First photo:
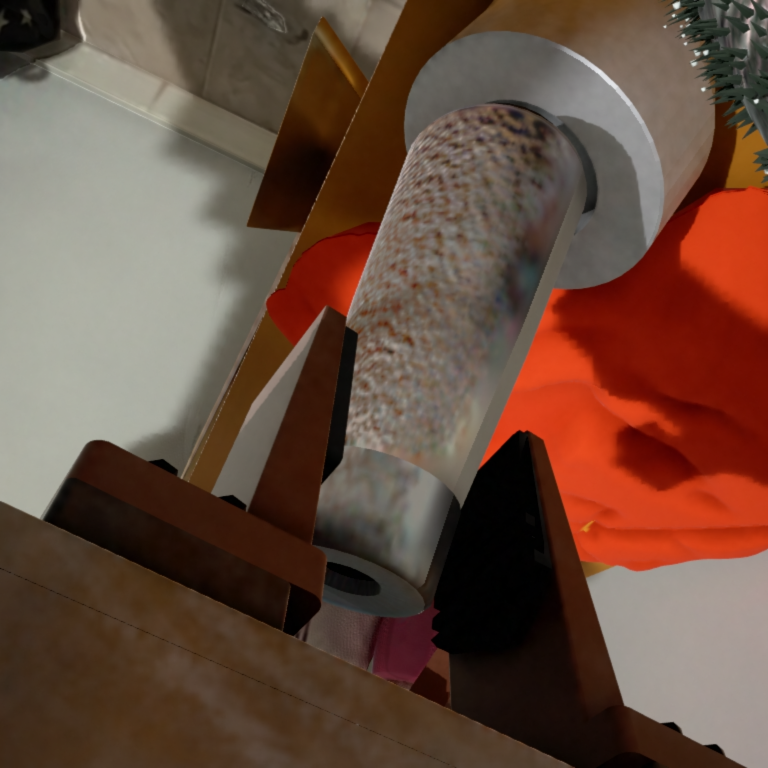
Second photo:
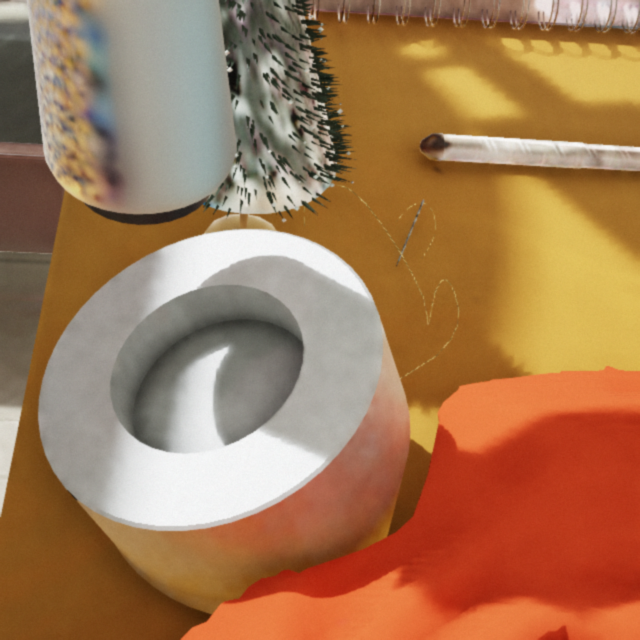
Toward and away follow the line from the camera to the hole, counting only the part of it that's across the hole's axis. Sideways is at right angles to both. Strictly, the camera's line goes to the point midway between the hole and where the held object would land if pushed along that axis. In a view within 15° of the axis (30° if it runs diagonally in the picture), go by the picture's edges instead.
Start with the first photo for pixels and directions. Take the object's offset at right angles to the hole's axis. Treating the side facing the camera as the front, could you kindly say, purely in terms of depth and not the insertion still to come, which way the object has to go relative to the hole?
Toward the back

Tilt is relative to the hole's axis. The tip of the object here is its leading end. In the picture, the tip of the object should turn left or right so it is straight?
right

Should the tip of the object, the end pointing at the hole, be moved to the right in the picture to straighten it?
Yes

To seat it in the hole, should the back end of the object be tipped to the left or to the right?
left
